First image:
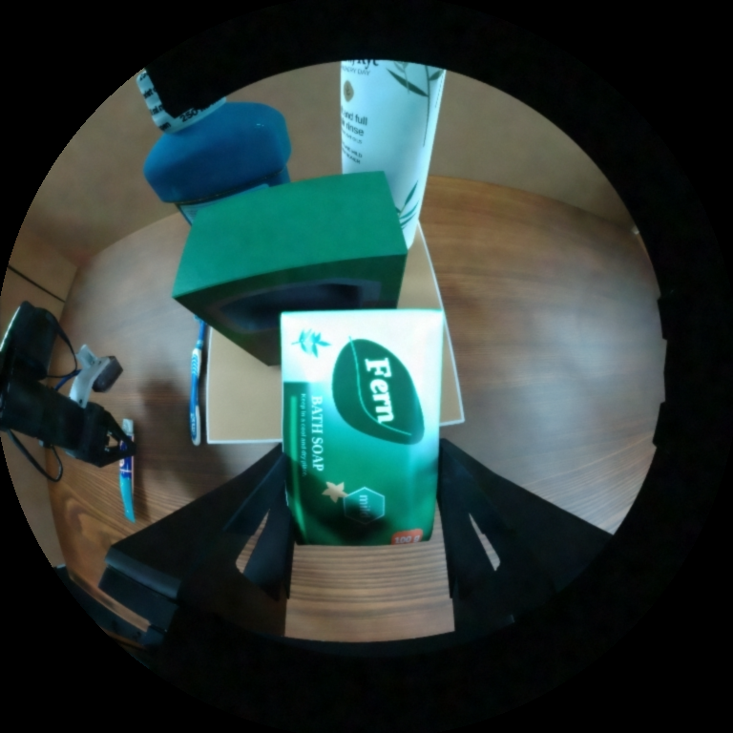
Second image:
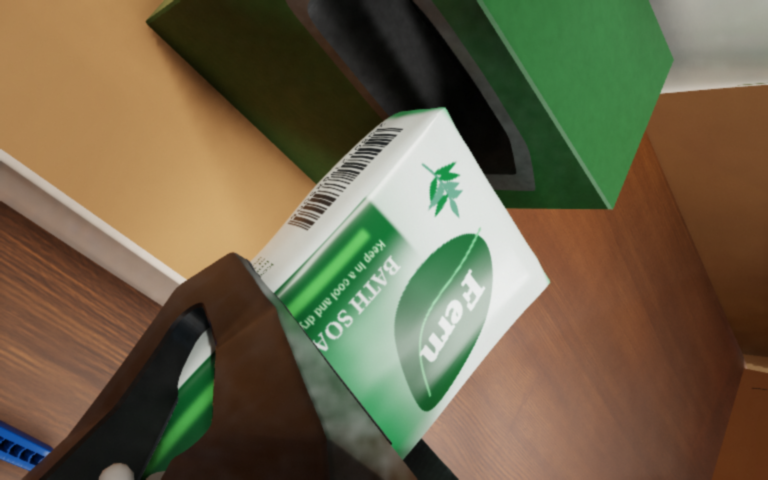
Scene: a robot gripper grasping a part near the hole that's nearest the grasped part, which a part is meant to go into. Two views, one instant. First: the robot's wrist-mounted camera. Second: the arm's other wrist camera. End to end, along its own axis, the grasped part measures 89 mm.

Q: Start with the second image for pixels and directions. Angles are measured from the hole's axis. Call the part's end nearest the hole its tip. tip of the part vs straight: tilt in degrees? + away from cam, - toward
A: -6°
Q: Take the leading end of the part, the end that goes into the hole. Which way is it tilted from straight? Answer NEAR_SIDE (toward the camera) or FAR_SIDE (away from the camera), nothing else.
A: NEAR_SIDE
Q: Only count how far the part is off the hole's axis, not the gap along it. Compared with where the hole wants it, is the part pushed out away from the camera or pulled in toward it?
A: Pushed out
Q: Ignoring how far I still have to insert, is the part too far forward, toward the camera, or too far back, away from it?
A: It's too far back.
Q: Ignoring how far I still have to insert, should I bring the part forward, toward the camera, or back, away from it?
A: I should bring it forward.
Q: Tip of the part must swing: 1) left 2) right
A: 1
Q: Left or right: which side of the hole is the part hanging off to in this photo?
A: right
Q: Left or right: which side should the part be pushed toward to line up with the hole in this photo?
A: left
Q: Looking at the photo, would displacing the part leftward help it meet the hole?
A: Yes
